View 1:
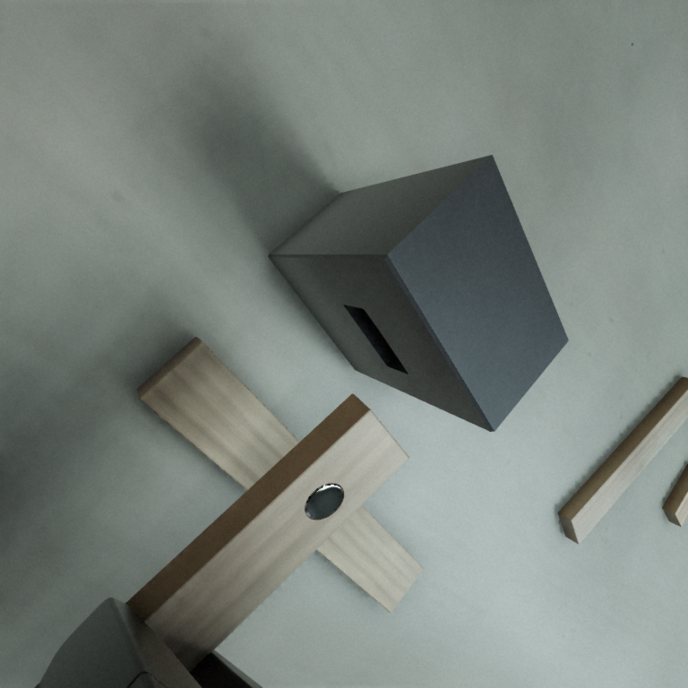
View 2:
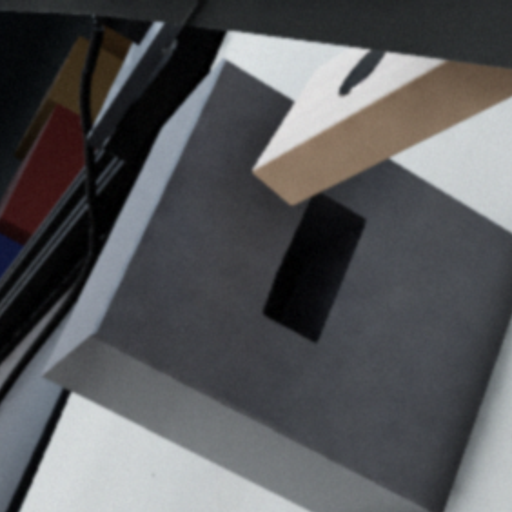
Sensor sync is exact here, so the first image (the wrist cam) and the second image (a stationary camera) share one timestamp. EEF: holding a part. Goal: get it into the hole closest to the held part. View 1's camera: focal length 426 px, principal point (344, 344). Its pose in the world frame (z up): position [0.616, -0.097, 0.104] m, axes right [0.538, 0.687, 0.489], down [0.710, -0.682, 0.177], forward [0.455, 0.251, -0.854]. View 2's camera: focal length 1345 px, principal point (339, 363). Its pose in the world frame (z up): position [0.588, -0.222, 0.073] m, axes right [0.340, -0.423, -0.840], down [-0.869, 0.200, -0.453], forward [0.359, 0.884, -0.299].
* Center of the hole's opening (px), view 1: (376, 340)
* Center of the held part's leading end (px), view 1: (382, 426)
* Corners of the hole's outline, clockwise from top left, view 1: (343, 304), (364, 309), (409, 375), (387, 366)
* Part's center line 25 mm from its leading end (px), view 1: (284, 519)
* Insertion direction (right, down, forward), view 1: [0.69, -0.68, 0.25]
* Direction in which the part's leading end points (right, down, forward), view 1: [0.74, -0.66, 0.13]
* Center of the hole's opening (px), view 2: (315, 265)
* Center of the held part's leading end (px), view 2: (303, 137)
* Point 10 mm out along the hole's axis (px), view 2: (347, 243)
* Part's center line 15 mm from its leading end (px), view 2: (372, 97)
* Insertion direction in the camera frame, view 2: [-0.42, 0.20, 0.88]
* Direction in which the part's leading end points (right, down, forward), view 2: [-0.53, 0.15, 0.83]
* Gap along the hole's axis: 13 mm
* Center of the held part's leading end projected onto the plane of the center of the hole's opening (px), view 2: (262, 173)
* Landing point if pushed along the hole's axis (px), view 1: (427, 377)

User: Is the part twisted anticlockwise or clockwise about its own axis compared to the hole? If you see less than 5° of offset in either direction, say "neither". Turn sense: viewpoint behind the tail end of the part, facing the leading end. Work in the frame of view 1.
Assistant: Clockwise

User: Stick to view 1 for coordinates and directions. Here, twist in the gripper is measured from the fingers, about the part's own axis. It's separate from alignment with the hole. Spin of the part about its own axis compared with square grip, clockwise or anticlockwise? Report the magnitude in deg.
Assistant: Clockwise, 7°

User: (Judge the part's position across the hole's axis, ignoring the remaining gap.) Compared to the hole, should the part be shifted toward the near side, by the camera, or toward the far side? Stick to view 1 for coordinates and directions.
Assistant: Toward the far side, 5 mm.

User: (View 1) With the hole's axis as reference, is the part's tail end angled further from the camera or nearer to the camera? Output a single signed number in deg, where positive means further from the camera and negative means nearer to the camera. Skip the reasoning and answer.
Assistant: +7

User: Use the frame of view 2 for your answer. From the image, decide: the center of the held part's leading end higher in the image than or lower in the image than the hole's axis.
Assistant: Higher

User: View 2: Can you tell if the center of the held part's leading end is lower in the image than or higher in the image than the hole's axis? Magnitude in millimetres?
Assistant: Higher, 11 mm

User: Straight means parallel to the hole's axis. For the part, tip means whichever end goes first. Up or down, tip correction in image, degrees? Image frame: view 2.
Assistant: Down 2°

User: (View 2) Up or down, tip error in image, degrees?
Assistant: Up 2°
